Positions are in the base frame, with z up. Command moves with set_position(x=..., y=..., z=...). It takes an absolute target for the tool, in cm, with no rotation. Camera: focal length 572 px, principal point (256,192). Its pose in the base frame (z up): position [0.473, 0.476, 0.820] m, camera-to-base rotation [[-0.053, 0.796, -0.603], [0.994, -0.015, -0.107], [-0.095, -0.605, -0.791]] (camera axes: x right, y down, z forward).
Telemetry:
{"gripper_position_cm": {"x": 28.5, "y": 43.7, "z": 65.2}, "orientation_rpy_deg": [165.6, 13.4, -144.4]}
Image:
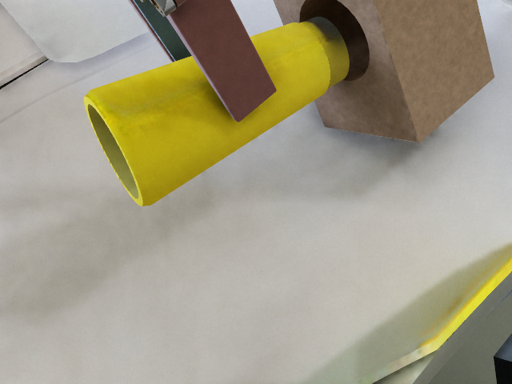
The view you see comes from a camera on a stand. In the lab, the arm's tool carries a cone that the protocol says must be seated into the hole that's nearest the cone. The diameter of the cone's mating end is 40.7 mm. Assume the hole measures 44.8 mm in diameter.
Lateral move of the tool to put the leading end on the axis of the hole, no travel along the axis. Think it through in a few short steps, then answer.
Now at {"x": 28.5, "y": 43.7, "z": 65.2}
Move by {"x": -0.1, "y": -0.1, "z": 0.2}
x: 28.5 - 0.1 = 28.4
y: 43.7 - 0.1 = 43.6
z: 65.2 + 0.2 = 65.4
=> set_position(x=28.4, y=43.6, z=65.4)

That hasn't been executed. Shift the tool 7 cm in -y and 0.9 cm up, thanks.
set_position(x=28.5, y=36.7, z=66.1)

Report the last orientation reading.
[165.6, 13.4, -144.4]
